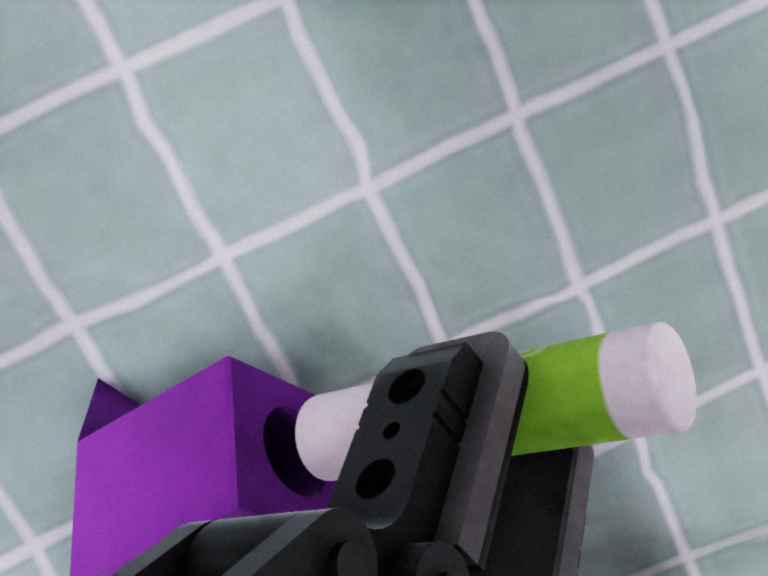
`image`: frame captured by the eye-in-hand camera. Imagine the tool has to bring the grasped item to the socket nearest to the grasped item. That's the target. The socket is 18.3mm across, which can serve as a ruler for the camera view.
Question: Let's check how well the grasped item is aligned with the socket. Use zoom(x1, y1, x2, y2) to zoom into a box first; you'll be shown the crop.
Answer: zoom(180, 186, 570, 576)
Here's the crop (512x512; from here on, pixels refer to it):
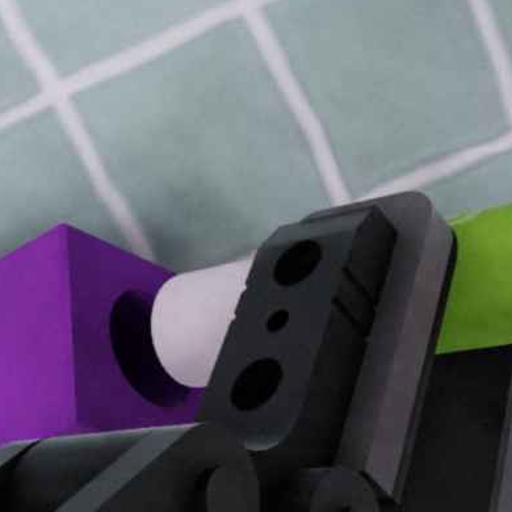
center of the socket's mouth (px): (153, 347)
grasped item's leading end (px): (187, 330)
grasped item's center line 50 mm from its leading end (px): (494, 276)
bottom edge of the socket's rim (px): (179, 405)
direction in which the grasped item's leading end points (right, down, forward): [-0.78, 0.23, 0.58]
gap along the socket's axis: 6.7 mm
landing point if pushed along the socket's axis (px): (152, 347)
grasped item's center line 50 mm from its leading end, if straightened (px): (483, 186)

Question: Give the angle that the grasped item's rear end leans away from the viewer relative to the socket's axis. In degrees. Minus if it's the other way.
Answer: -8

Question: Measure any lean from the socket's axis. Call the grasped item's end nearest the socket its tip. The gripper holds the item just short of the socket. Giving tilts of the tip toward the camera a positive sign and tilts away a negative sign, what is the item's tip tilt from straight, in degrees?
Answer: -8°

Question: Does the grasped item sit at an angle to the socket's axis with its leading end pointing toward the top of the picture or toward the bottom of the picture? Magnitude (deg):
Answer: up, 12 degrees
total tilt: 14 degrees
